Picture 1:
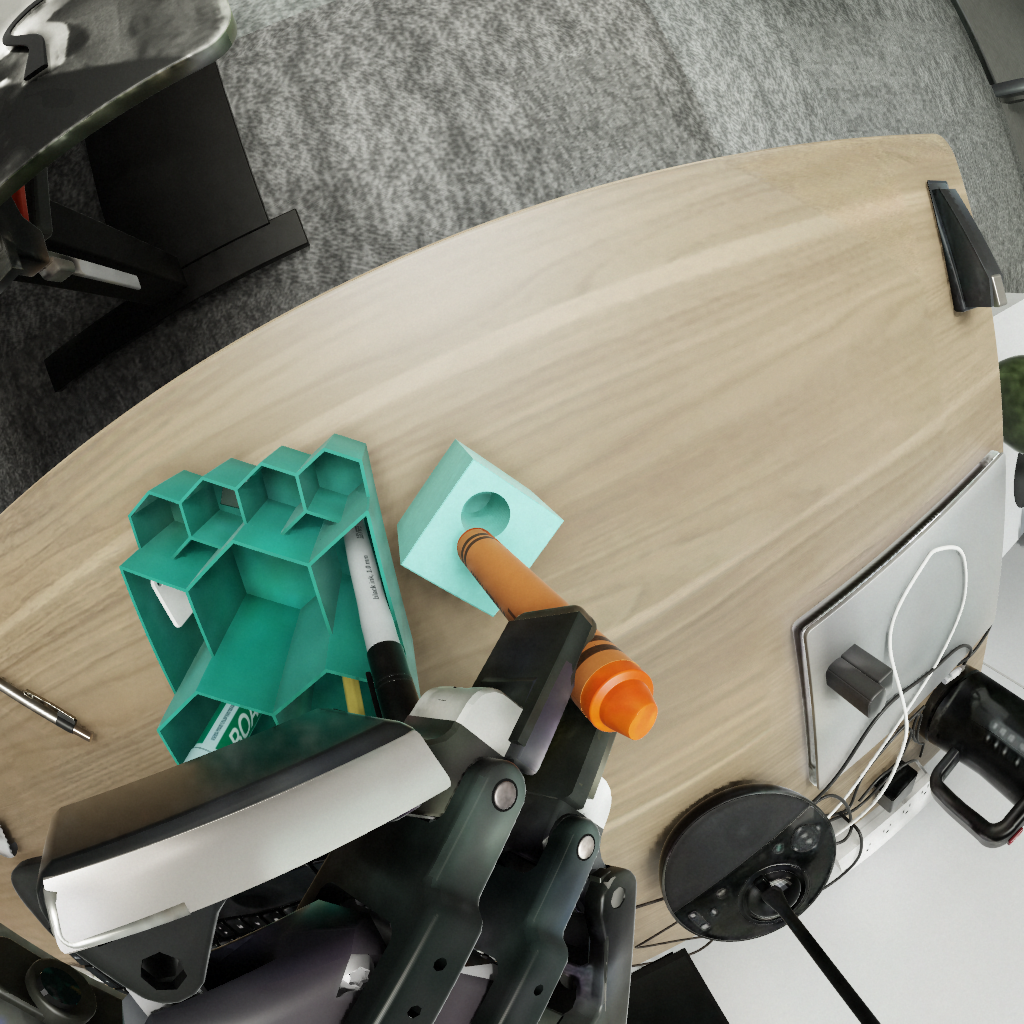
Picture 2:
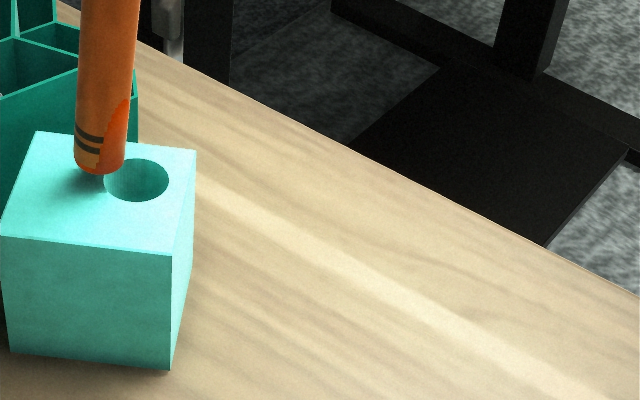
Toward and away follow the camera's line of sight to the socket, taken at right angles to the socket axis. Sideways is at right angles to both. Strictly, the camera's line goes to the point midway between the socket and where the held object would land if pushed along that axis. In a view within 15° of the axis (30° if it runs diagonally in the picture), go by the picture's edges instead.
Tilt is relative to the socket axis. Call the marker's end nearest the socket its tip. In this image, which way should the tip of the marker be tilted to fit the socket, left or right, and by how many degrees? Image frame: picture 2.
Right, 5 degrees

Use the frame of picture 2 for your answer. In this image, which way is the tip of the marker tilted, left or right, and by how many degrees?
Left, 5 degrees

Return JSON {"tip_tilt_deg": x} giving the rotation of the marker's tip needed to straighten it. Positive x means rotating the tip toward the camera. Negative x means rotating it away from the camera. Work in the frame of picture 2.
{"tip_tilt_deg": 4}

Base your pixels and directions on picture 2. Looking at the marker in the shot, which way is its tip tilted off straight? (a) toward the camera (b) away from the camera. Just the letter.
b

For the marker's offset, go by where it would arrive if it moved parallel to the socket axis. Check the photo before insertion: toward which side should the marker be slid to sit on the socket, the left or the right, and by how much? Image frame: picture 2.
The right, 11 mm
